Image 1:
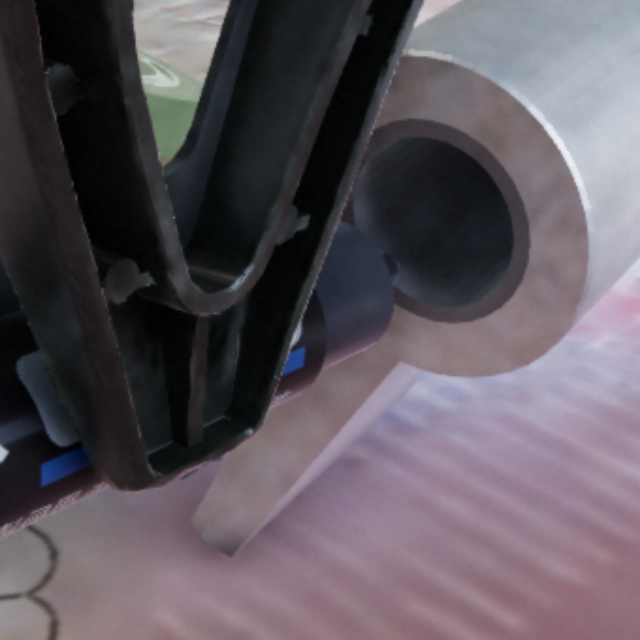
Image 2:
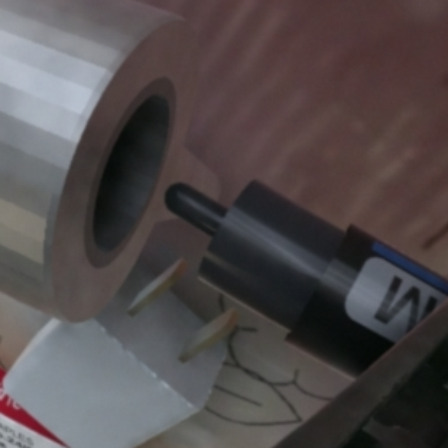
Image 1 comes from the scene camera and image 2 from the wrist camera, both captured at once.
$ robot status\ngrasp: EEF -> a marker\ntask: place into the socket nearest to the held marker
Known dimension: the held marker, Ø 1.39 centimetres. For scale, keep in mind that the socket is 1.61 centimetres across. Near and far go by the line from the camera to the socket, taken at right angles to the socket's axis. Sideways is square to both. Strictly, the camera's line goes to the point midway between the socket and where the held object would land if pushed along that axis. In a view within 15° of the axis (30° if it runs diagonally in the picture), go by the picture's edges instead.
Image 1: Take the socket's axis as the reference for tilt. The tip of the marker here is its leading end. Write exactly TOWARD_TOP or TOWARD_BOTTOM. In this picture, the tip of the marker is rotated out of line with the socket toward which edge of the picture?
TOWARD_BOTTOM
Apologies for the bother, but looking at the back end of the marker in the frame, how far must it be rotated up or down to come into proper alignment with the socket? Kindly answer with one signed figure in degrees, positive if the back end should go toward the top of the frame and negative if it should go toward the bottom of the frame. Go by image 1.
-10.1°
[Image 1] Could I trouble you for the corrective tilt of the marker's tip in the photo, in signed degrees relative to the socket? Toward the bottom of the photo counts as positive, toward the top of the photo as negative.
-10.1°
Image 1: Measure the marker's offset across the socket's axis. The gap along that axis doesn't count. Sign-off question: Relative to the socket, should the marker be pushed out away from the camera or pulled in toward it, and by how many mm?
In toward the camera, 4 mm
